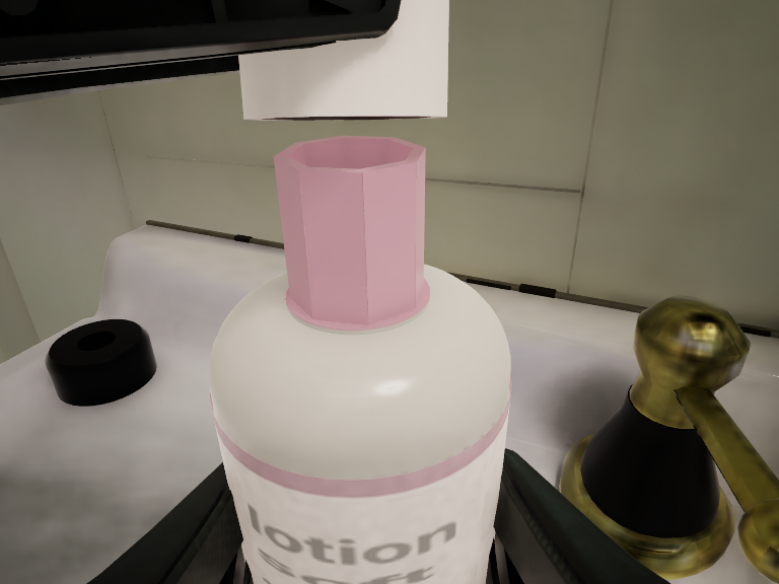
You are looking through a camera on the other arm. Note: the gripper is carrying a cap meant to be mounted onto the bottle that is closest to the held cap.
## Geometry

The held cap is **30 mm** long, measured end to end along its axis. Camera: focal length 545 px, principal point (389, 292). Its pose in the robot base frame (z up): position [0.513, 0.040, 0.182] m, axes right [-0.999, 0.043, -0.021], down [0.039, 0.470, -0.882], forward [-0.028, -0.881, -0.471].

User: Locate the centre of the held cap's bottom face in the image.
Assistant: (346, 118)
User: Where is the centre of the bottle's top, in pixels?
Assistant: (350, 151)
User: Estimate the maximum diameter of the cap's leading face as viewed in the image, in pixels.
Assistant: 202 px
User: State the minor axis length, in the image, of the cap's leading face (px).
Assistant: 4 px
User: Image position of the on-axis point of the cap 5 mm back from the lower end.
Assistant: (345, 73)
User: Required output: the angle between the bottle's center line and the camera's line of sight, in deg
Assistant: 76°
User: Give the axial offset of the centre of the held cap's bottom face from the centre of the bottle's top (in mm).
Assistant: 4.0 mm
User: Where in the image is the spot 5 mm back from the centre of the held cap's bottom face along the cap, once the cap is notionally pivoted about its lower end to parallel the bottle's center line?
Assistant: (344, 73)
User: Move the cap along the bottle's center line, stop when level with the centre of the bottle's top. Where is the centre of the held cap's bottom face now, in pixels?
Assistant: (348, 152)
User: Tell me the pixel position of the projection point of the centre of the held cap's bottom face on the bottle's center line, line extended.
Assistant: (348, 117)
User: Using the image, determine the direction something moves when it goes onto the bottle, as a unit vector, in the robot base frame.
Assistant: [0.00, 0.00, -1.00]
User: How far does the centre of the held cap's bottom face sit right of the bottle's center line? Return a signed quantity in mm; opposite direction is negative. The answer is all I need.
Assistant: -0.2
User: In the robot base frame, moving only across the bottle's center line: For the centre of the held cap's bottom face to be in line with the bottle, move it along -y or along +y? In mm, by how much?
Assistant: -y, 0.3 mm
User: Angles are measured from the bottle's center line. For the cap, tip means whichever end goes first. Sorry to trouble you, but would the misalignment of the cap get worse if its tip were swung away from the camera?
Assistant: No
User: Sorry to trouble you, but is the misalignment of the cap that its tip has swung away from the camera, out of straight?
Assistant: No
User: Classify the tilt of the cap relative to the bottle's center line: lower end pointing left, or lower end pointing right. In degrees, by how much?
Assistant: Left, 1°
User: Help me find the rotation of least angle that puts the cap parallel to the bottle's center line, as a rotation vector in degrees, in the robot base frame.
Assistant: [-11, 1, 0]
